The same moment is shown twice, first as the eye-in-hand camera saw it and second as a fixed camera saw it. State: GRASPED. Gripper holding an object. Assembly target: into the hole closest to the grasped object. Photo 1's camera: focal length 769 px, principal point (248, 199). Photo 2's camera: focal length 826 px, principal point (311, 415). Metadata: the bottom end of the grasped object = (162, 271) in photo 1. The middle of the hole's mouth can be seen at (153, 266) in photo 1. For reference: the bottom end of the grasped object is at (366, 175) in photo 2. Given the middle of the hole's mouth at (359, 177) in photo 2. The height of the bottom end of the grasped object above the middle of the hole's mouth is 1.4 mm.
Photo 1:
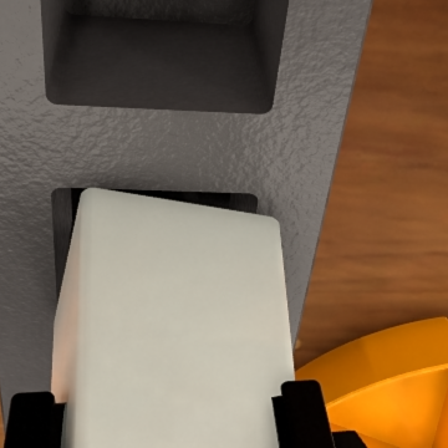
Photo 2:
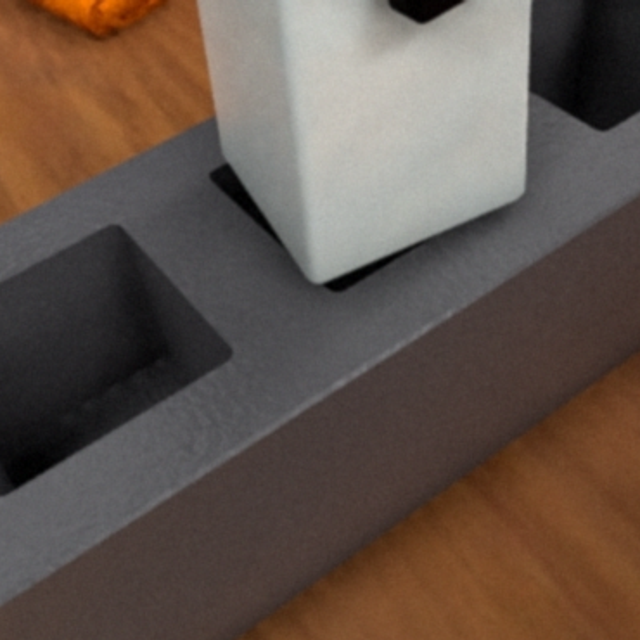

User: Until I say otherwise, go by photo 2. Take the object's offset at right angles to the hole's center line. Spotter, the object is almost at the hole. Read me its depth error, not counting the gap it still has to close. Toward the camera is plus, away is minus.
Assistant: +1.4 mm
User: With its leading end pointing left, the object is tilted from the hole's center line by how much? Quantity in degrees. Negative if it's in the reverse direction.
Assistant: 0
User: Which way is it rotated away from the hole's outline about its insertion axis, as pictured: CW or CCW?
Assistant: CW
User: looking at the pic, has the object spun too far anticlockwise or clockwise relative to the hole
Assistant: clockwise
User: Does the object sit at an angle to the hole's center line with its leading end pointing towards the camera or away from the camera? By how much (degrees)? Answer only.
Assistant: away, 1 degree
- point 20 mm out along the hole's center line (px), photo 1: (153, 348)
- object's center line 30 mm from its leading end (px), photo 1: (166, 405)
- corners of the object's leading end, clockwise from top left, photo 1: (82, 182), (281, 215), (227, 343), (53, 322)
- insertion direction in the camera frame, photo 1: [-0.10, -0.62, 0.78]
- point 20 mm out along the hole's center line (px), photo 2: (350, 60)
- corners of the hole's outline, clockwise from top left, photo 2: (204, 174), (378, 82), (525, 181), (335, 296)
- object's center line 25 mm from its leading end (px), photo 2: (355, 21)
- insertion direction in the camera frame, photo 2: [0.11, 0.58, 0.81]
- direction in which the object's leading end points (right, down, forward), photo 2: [0.11, 0.56, 0.82]
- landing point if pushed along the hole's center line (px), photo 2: (366, 182)
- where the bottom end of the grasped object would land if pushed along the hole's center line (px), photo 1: (162, 265)
